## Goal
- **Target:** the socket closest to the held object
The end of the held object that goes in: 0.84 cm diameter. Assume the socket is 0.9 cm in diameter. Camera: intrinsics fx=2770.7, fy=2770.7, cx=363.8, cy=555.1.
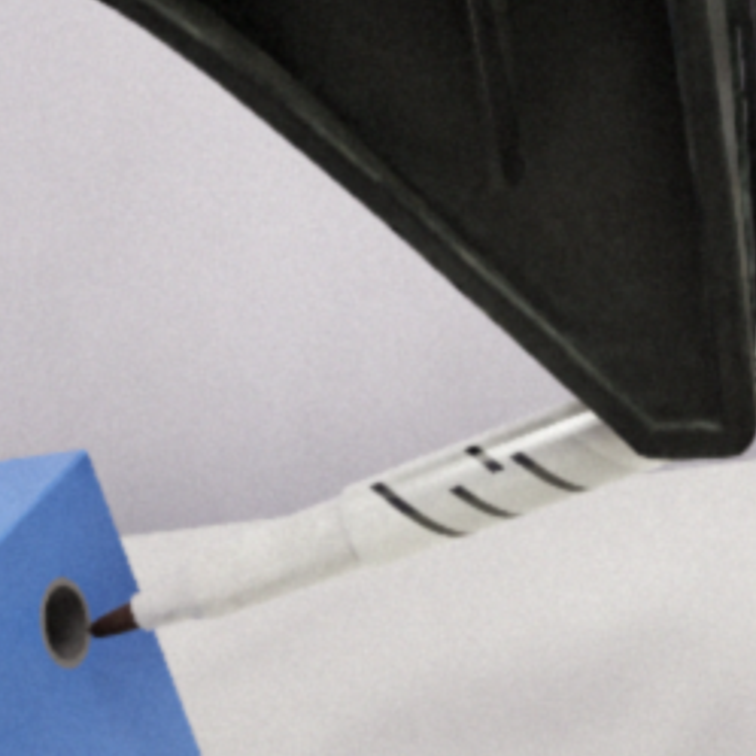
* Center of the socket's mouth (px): (66, 623)
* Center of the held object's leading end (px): (90, 632)
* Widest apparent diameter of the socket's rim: 76 px
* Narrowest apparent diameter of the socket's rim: 42 px
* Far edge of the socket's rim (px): (86, 621)
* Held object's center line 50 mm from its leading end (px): (471, 487)
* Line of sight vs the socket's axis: 57°
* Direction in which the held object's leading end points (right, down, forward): [-0.88, 0.33, 0.33]
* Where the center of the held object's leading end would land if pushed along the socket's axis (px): (72, 634)
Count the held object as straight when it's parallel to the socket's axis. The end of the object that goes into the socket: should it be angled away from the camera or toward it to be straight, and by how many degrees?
Away from the camera, 7°
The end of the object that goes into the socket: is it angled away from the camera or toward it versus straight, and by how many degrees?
Toward the camera, 7°
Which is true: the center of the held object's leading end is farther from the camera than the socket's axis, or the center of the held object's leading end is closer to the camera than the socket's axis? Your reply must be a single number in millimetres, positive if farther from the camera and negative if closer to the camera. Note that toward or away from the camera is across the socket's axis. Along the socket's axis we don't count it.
+1.1
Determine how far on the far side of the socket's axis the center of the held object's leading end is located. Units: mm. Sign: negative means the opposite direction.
+1.1
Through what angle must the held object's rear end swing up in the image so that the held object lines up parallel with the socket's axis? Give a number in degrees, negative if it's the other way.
-14
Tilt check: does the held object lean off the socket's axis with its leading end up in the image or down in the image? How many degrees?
Down, 14°
